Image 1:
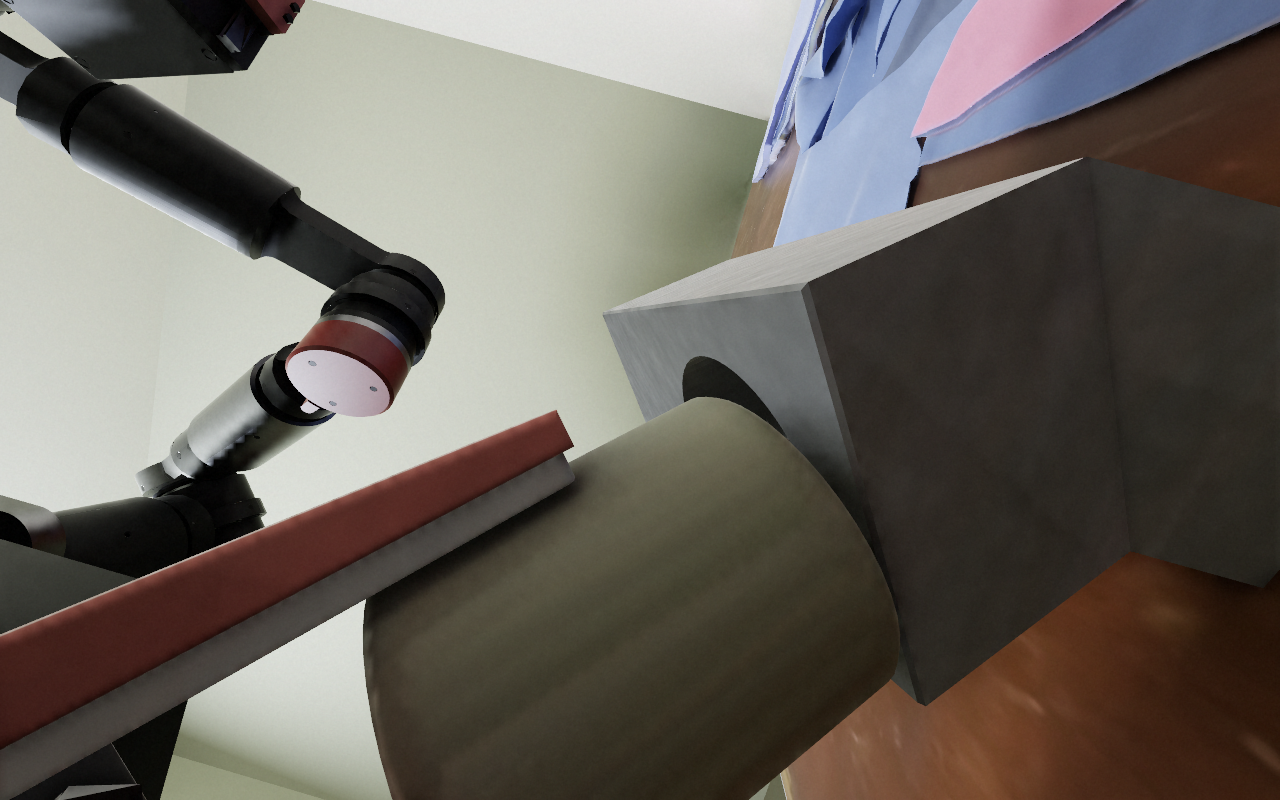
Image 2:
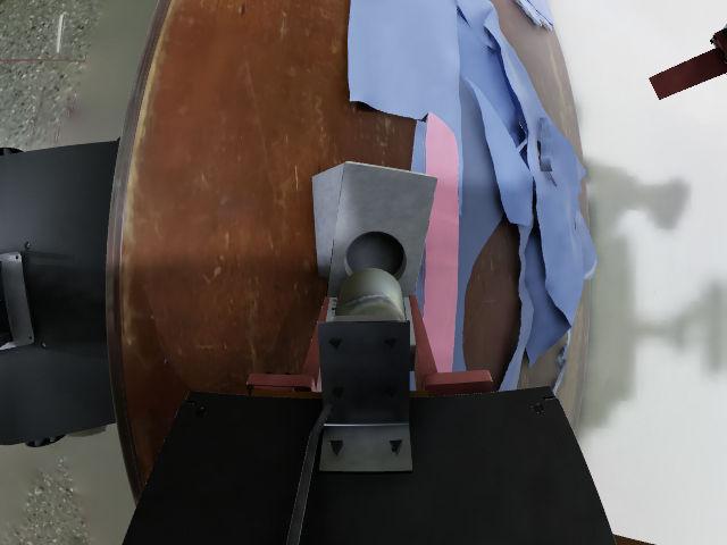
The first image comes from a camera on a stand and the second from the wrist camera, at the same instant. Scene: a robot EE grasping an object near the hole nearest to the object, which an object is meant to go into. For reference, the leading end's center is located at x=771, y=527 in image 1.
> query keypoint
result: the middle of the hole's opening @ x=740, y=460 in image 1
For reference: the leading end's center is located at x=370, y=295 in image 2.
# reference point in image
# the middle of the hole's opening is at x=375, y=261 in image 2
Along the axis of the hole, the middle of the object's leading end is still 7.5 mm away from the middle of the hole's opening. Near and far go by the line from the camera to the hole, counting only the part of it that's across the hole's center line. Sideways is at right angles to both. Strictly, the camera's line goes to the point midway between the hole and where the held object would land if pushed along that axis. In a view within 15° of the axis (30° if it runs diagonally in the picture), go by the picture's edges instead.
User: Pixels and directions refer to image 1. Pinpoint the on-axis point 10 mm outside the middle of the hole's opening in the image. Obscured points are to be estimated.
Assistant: x=690, y=487

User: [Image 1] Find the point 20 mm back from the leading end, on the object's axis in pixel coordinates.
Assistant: x=635, y=615

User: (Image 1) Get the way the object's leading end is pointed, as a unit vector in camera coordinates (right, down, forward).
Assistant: [0.86, -0.43, 0.28]

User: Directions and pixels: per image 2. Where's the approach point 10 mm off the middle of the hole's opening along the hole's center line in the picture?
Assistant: x=375, y=266

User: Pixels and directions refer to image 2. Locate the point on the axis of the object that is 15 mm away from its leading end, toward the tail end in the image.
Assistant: x=370, y=306

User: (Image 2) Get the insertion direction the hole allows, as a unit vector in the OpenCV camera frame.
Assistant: [0.01, -0.32, 0.95]

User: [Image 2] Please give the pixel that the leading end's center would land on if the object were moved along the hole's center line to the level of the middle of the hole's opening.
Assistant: x=370, y=291

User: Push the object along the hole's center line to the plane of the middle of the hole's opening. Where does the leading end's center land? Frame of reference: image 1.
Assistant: x=818, y=499

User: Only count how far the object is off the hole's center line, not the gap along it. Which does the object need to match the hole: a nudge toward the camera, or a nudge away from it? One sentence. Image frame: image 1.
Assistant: It needs a nudge away from the camera.

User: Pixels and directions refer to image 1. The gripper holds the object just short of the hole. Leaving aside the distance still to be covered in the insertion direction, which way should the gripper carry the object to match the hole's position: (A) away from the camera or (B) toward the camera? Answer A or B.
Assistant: A

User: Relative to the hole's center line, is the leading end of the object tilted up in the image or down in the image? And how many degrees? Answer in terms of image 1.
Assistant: 2° up

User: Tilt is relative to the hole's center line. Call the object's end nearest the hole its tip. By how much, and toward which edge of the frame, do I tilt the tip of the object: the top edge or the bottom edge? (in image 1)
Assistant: 2° toward the bottom edge

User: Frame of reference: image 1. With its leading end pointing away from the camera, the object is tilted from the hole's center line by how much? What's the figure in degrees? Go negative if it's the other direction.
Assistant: +3

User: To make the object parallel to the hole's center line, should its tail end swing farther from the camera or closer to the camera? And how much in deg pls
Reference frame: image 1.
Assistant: 3° farther

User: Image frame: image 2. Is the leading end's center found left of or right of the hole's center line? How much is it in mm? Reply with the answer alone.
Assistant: 3.7 mm left

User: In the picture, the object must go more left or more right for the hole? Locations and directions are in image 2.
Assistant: More right

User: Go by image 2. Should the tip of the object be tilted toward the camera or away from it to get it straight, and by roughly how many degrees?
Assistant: Away from the camera, 3°

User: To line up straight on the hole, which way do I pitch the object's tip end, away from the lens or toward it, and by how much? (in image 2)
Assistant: Away from the lens, 3°
